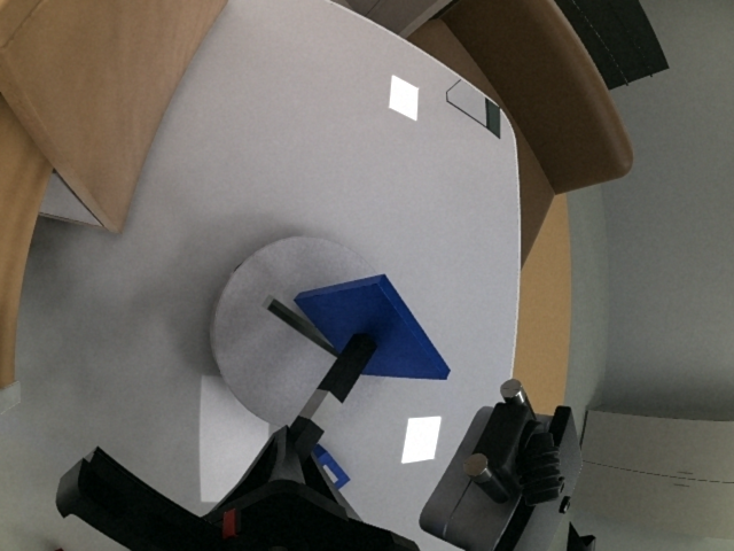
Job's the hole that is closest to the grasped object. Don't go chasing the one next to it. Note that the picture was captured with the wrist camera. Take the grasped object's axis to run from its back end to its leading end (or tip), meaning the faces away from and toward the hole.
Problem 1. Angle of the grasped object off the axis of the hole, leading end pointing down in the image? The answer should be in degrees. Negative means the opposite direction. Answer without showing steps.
+7
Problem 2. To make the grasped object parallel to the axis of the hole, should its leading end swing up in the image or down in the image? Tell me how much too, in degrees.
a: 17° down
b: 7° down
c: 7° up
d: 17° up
c
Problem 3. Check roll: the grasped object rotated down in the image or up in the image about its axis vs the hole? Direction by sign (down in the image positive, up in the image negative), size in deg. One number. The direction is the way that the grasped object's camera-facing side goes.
-11
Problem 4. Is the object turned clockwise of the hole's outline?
Yes.
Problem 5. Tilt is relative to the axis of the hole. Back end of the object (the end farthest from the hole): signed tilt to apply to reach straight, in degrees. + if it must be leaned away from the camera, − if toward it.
-12°
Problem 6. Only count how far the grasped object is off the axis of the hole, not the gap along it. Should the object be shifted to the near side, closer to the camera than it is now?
Yes
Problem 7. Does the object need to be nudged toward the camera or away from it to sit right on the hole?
Toward it
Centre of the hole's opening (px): [314, 335]
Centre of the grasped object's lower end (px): [330, 336]
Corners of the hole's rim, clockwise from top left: [274, 297], [357, 357], [351, 367], [266, 308]
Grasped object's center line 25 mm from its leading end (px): [354, 335]
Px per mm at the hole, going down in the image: 1.4
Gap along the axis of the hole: 6.9 mm
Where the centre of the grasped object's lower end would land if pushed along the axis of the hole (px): [326, 335]
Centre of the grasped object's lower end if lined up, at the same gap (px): [318, 335]
